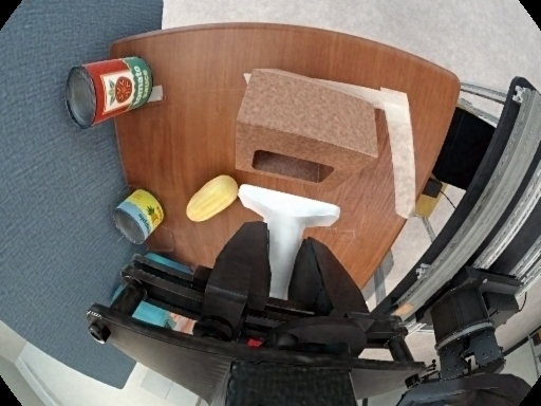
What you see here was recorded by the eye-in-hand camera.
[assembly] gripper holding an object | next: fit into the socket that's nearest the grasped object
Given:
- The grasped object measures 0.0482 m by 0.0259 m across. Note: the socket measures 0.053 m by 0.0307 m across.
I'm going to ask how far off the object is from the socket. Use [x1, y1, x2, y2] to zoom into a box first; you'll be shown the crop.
[180, 70, 480, 370]
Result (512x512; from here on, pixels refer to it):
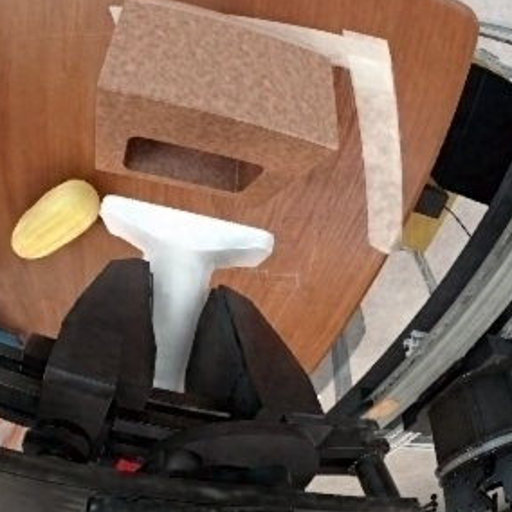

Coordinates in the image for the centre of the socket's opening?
(190, 167)

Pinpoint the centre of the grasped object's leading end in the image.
(187, 225)

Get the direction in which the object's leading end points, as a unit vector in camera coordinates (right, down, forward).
[0.25, -0.93, 0.27]

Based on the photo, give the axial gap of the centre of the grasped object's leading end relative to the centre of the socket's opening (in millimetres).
32.8

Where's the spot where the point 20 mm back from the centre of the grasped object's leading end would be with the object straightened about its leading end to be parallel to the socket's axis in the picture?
(177, 293)

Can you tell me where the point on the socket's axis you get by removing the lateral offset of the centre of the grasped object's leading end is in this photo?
(179, 247)

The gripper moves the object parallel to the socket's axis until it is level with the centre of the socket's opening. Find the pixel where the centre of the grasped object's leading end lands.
(200, 130)

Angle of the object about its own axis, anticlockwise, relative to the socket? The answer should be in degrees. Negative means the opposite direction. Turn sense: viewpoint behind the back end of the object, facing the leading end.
11

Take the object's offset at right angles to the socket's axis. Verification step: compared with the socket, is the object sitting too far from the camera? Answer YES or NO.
NO

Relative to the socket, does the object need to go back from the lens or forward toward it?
Back from the lens, 28.7 mm.

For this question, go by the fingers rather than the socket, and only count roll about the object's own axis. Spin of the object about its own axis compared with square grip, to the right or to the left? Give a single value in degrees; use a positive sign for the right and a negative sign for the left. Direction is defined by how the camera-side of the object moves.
-12

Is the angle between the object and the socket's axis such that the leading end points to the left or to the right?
Right

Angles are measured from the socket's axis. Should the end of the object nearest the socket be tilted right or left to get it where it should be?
left
